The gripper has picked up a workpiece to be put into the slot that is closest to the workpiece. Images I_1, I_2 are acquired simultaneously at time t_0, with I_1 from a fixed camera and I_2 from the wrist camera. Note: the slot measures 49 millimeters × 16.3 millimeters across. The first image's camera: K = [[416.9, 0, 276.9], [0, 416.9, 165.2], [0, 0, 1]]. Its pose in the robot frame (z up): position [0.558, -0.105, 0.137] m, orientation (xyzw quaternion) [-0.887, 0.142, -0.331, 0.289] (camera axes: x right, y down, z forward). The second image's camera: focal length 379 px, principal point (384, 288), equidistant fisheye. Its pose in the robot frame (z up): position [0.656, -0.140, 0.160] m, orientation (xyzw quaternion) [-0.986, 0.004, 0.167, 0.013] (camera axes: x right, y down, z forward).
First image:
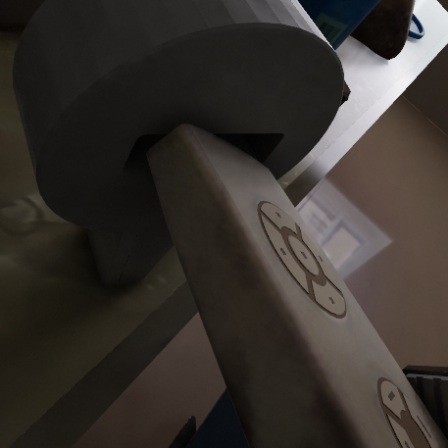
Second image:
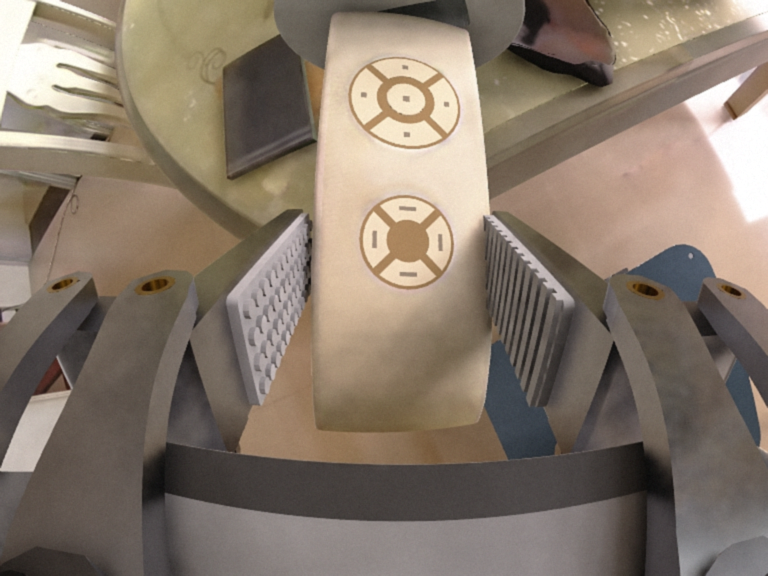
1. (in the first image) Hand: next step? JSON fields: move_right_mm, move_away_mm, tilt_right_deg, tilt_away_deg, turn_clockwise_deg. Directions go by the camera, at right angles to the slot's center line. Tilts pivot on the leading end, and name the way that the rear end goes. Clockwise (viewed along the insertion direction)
{"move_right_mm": -0.2, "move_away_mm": 0.3, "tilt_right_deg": -1, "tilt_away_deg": 2, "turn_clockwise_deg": -28}
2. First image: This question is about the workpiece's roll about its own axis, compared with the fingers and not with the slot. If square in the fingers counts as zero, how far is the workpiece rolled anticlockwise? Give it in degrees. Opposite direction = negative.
-10
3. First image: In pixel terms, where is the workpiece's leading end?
(214, 157)
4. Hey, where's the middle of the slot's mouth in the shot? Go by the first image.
(211, 152)
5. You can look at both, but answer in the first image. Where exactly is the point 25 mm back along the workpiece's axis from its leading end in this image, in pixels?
(252, 229)
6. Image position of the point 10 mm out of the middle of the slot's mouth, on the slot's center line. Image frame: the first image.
(224, 179)
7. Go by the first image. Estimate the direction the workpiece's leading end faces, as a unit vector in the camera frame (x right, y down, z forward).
[-0.46, -0.77, 0.45]
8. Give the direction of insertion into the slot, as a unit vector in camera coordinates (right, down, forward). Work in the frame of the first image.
[-0.44, -0.79, 0.42]
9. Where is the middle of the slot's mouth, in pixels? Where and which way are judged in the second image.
(399, 22)
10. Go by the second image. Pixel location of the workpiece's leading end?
(399, 25)
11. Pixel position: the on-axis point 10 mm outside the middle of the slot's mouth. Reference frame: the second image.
(400, 42)
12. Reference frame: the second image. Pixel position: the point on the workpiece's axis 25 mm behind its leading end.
(399, 79)
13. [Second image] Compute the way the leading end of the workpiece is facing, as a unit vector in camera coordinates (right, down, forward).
[0.01, -1.00, 0.06]
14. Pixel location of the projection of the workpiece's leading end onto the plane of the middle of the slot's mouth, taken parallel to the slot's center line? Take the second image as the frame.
(399, 21)
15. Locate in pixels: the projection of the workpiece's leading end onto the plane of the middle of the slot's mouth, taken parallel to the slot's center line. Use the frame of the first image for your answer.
(211, 151)
